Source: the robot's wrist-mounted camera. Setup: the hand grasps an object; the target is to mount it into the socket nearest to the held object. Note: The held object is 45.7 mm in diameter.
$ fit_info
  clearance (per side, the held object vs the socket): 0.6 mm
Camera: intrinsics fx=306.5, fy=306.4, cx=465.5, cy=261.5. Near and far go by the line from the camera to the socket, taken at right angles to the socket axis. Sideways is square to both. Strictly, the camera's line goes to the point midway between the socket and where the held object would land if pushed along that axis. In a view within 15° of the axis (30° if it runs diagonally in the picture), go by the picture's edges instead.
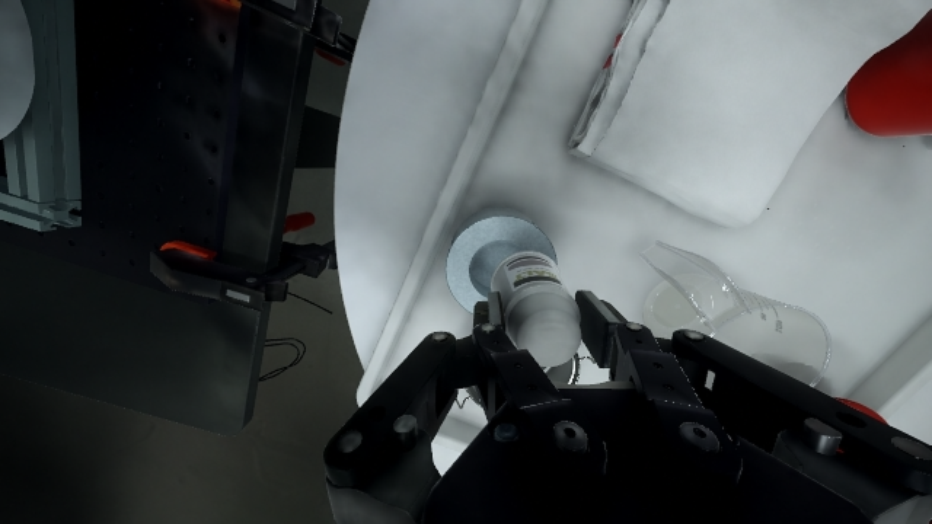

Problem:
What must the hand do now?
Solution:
Shift the object 13 mm left and 5 mm toward the camera. Then guide it straight in.
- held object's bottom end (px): (525, 284)
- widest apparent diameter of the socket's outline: 65 px
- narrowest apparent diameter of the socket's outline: 60 px
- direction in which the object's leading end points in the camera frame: [0.03, -0.30, 0.95]
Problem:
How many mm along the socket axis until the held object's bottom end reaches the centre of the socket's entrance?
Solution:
Unclear at this size: probably 19 to 43 mm. A closer look would help.
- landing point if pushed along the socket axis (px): (520, 271)
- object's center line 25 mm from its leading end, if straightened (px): (532, 300)
